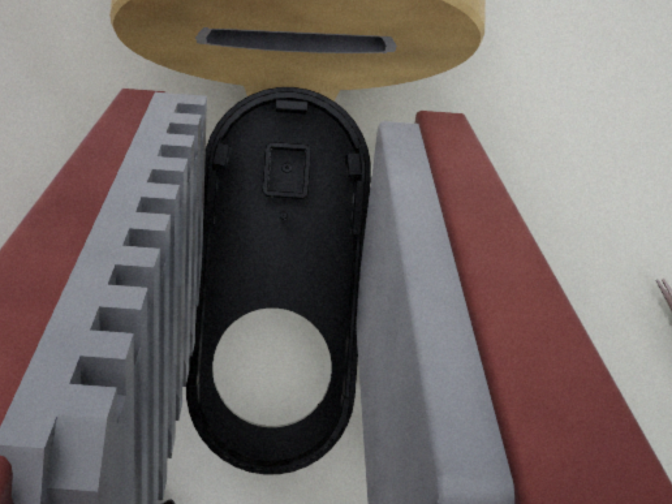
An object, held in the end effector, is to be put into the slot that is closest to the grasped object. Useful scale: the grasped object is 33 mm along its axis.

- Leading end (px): (293, 86)
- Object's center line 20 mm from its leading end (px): (275, 323)
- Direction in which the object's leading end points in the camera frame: [0.08, -1.00, 0.02]

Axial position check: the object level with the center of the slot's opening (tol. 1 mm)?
No
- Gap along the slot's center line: 4.4 mm
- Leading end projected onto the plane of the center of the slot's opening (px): (295, 36)
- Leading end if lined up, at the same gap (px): (293, 91)

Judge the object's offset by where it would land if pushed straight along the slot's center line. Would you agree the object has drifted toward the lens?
Yes

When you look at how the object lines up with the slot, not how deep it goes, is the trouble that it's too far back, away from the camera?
No

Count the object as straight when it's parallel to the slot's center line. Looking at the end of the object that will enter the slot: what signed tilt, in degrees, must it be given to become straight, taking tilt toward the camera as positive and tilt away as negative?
-5.9°

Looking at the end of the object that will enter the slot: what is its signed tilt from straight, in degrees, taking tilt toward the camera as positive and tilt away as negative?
5.9°

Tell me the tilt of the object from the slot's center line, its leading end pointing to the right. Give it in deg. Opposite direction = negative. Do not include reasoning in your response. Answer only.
1.7
